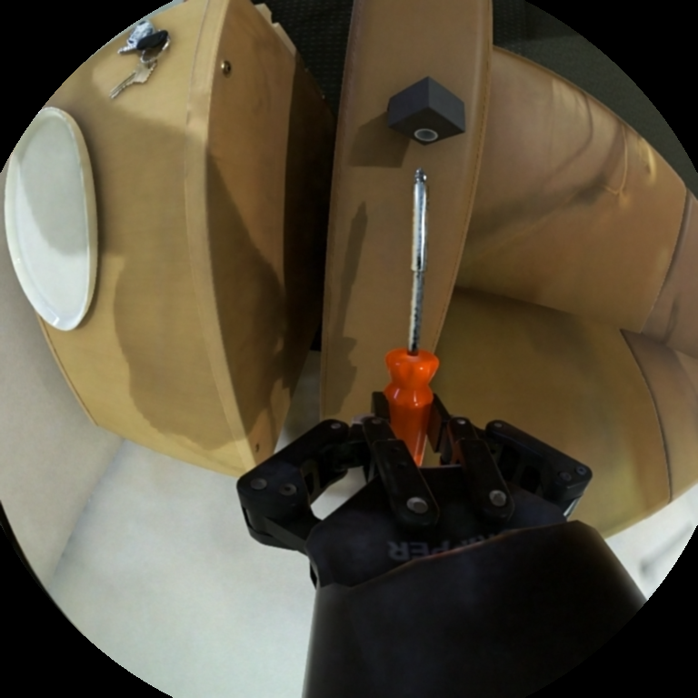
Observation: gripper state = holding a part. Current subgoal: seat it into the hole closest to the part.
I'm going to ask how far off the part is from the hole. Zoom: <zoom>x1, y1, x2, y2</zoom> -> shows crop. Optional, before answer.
<zoom>340, 110, 470, 240</zoom>
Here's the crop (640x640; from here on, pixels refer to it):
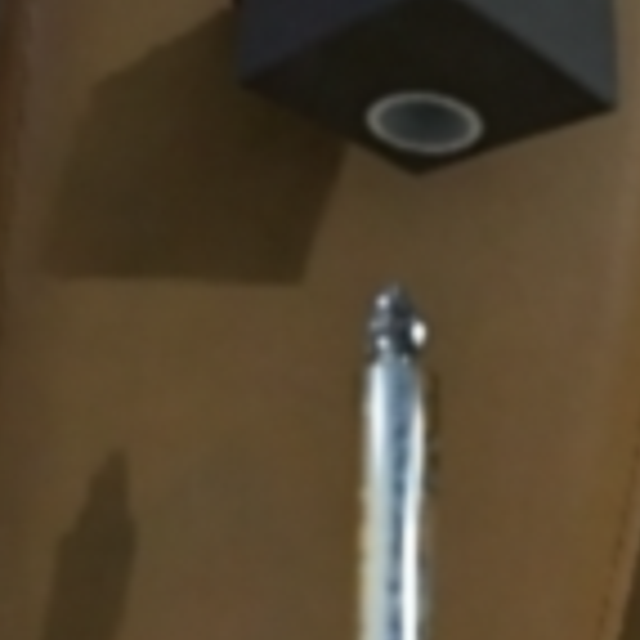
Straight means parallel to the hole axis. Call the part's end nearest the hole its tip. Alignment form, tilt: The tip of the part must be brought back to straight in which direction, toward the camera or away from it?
The tip must be brought back 4.0° away from the camera.
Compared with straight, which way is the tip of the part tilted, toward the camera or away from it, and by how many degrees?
Toward the camera, 4.0°
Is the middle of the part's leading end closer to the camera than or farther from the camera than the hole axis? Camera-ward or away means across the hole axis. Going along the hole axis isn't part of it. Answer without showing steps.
closer
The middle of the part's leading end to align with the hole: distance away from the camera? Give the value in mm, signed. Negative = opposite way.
+3
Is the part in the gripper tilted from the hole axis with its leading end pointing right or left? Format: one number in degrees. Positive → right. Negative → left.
-3.4
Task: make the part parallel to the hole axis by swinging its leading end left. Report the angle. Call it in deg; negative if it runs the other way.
-3.4
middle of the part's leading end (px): (393, 283)
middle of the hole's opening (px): (424, 123)
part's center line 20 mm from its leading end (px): (395, 450)
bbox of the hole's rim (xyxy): [377, 99, 471, 146]
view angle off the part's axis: 68.2 degrees
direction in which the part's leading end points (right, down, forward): [0.02, -0.95, -0.30]
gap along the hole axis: 24 mm
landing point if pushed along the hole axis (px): (400, 107)
